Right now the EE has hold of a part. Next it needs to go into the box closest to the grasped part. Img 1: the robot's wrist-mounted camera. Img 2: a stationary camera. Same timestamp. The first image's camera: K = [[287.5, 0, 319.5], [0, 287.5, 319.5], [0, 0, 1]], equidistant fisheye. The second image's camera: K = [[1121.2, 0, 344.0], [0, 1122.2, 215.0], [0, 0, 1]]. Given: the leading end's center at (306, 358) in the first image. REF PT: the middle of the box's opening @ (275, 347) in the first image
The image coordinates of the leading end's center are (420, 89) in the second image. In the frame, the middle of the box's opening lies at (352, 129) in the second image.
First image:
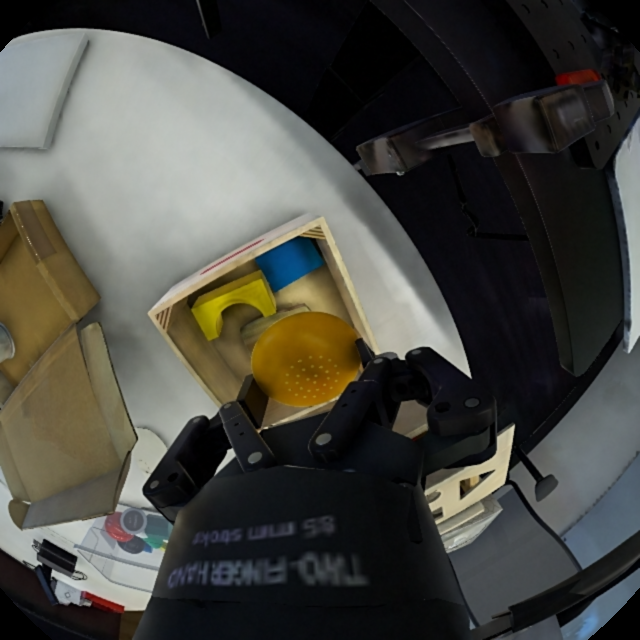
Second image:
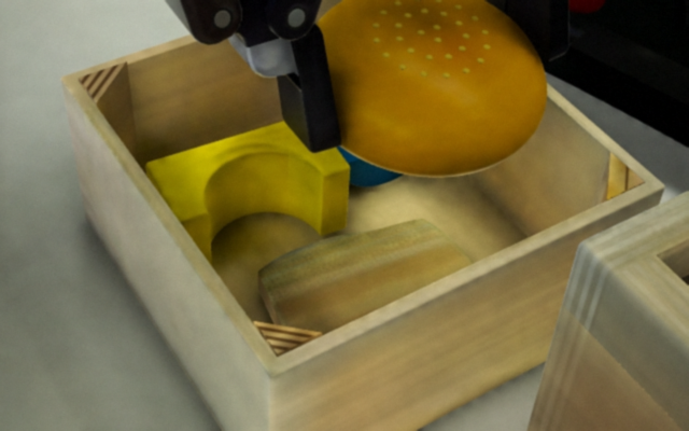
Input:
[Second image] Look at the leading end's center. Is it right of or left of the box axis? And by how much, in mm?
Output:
Right, 18.8 mm

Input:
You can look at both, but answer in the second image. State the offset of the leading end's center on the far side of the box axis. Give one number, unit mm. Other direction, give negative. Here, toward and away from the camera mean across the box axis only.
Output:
3.0

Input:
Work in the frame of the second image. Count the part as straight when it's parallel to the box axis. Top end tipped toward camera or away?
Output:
toward

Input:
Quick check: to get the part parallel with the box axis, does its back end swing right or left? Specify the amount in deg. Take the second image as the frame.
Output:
Left, 3 degrees

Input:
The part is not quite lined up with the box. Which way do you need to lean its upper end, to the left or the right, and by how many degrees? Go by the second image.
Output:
To the left, 3°
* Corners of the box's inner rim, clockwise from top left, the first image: (154, 315), (319, 224), (383, 372), (247, 434)
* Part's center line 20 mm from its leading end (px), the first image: (312, 377)
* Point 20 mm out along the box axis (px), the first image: (277, 363)
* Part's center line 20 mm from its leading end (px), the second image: (431, 37)
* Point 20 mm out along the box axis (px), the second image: (356, 76)
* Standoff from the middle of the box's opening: 15.0 mm
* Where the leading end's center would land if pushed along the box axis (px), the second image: (416, 128)
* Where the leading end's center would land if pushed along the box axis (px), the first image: (303, 347)
